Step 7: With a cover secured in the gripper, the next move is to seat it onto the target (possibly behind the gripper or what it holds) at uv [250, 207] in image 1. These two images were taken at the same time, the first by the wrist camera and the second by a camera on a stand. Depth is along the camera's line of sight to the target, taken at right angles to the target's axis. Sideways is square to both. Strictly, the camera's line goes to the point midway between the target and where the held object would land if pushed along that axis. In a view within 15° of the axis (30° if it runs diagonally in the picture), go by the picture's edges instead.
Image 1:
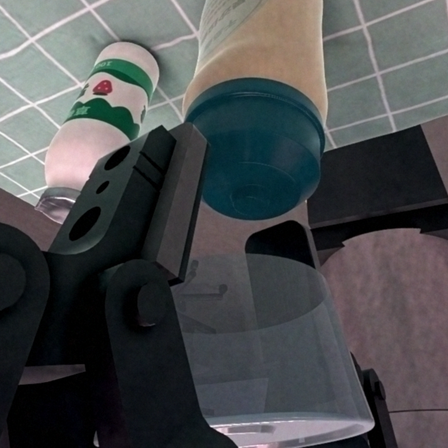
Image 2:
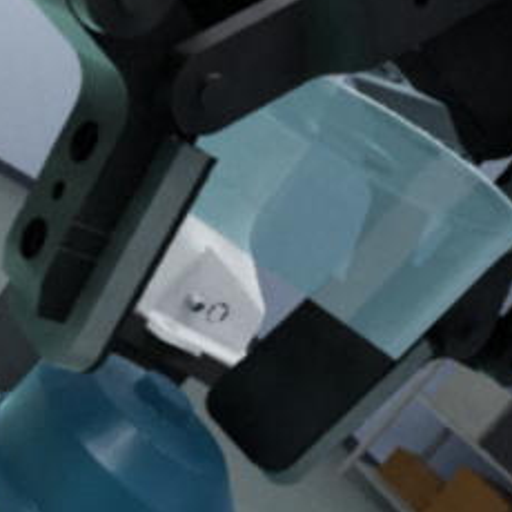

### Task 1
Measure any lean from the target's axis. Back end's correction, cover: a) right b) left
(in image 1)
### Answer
b

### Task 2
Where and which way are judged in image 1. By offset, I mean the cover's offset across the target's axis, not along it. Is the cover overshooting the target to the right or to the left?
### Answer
left

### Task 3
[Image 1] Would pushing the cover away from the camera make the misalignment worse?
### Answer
No
